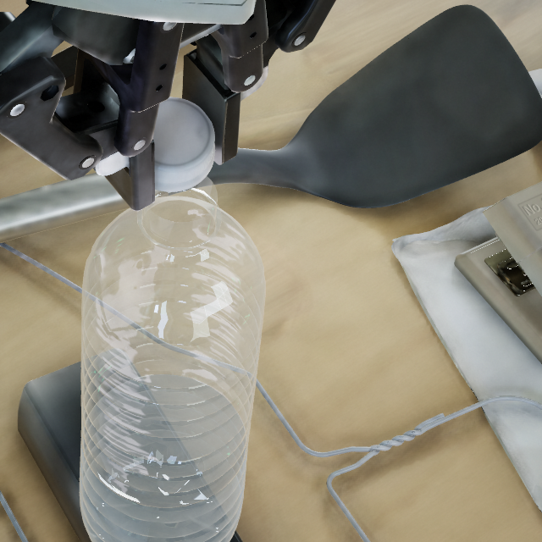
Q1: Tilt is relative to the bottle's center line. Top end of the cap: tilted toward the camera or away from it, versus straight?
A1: Toward
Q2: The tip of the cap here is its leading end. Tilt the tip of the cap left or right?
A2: Right
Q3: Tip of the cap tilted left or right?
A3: Left
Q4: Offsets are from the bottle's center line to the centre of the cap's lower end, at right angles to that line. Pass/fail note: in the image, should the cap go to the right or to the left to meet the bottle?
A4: To the right
